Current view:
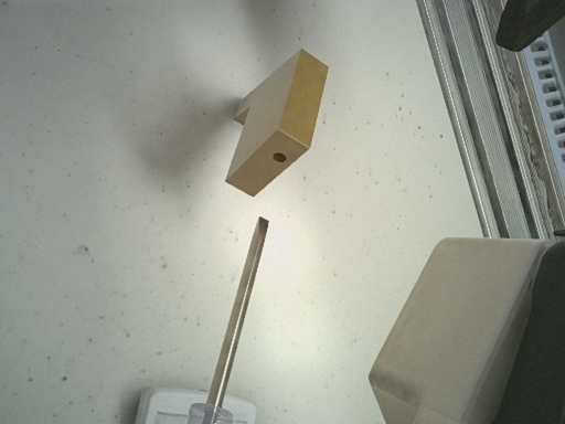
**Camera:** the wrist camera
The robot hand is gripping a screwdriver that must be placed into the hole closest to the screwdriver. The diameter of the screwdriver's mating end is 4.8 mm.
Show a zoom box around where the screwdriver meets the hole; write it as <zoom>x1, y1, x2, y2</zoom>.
<zoom>170, 90, 390, 310</zoom>
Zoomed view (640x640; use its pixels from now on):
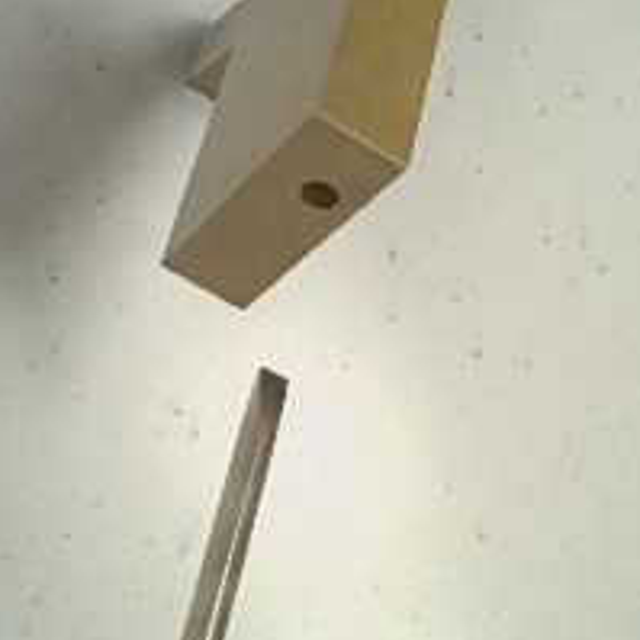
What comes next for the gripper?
Move the screwdriver 1.5 mm towards the camera. Then guide it straight in.
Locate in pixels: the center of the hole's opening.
[319, 195]
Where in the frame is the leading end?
[274, 373]
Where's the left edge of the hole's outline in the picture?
[299, 189]
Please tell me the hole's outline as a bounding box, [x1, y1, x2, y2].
[299, 181, 339, 209]
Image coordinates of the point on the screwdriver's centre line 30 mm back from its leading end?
[219, 578]
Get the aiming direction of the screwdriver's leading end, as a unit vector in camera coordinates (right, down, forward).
[0.20, -0.80, 0.57]
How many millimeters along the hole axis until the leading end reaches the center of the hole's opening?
29.9 mm
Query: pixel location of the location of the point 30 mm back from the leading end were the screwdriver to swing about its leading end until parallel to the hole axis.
[218, 577]
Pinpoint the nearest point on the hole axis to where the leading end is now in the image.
[272, 366]
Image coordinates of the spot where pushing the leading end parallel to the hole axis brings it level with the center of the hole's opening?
[320, 202]
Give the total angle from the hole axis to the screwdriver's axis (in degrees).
0.2 degrees
